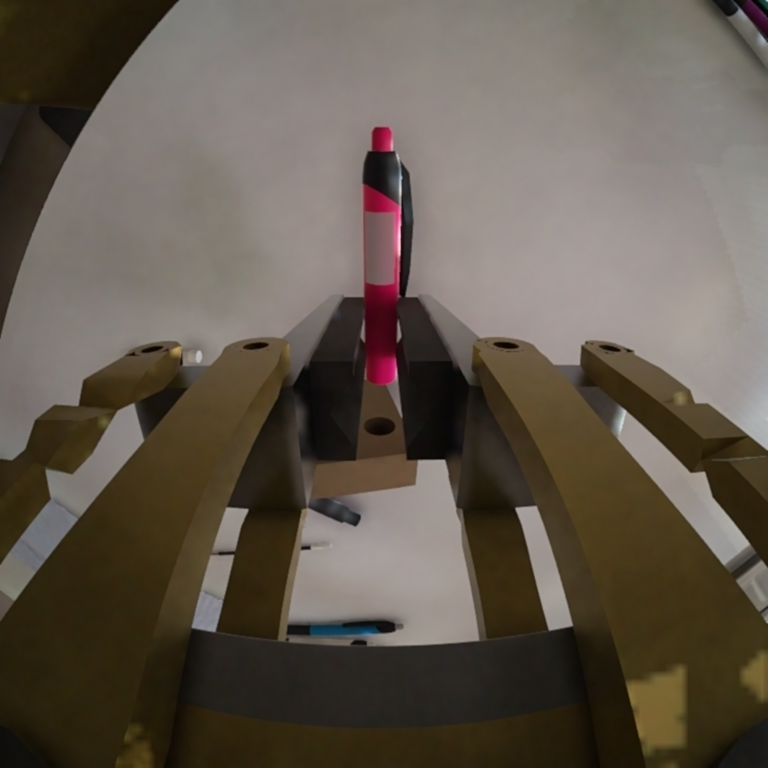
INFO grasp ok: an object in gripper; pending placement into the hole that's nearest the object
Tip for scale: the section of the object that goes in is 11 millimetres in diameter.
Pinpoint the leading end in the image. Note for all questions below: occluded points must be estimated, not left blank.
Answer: (380,375)
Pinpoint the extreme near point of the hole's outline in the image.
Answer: (379,435)
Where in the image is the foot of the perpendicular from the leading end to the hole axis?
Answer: (380,375)
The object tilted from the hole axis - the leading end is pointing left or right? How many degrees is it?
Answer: 1° right
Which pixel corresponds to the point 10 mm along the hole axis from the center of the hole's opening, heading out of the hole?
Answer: (379,404)
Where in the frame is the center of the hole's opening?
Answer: (379,426)
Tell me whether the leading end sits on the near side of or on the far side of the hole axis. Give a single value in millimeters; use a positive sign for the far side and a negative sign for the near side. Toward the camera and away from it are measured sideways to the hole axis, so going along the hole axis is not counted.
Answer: 0
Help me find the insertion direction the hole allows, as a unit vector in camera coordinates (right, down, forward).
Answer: [-0.02, 0.87, 0.49]
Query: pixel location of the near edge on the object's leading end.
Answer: (380,384)
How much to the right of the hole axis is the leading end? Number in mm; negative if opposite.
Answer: 0
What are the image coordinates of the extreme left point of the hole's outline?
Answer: (363,425)
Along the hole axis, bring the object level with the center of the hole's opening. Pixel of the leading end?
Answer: (379,426)
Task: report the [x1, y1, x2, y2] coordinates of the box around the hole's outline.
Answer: [363, 417, 395, 435]
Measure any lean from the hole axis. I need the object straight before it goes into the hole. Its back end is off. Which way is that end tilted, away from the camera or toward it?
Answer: Toward the camera.
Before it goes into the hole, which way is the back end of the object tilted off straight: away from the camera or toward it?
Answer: The back end is tilted 7° toward the camera.
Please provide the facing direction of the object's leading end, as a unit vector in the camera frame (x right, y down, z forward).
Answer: [-0.01, 0.81, 0.59]
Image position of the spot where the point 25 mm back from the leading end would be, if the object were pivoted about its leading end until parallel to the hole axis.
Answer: (382,309)
